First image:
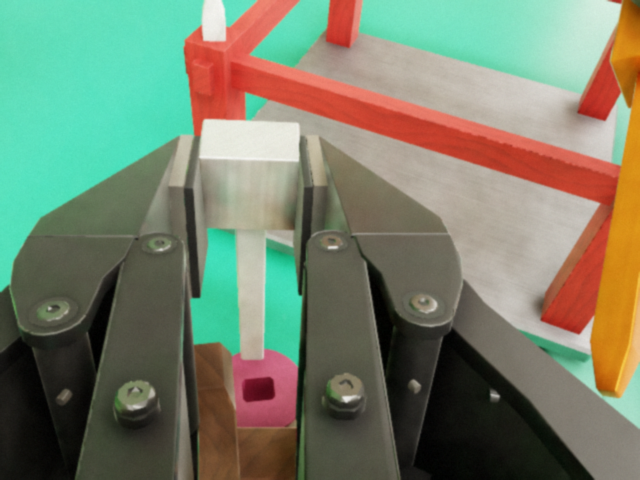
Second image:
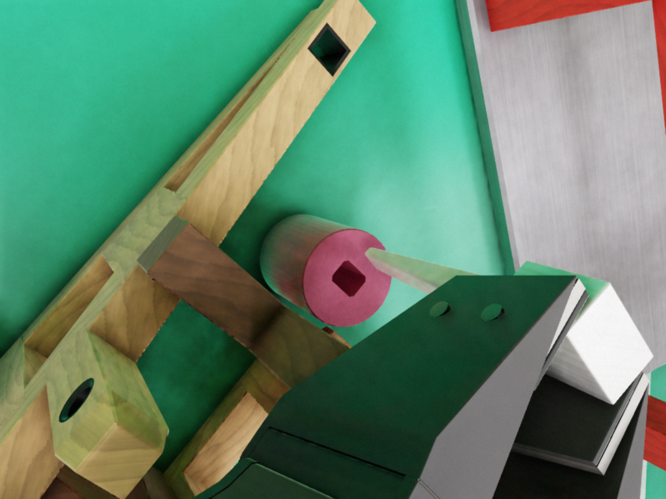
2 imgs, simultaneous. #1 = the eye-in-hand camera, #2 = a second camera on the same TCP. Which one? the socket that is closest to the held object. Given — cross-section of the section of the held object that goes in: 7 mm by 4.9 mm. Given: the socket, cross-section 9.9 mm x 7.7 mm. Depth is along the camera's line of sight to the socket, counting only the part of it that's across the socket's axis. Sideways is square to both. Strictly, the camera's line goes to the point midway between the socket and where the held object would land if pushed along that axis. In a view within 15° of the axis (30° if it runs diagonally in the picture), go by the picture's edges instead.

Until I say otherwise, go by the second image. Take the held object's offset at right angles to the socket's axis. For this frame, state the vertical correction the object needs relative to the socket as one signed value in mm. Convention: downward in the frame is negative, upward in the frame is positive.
-8 mm
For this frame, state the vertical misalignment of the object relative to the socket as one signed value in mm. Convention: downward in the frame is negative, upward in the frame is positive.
+8 mm
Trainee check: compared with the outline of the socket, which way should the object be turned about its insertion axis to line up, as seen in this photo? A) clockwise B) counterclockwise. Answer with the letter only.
B
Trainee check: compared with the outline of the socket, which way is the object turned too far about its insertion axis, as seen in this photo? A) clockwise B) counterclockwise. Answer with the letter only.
A
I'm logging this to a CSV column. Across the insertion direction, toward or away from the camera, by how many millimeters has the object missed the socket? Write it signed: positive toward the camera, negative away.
-2
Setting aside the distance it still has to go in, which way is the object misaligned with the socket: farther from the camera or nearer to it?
Farther
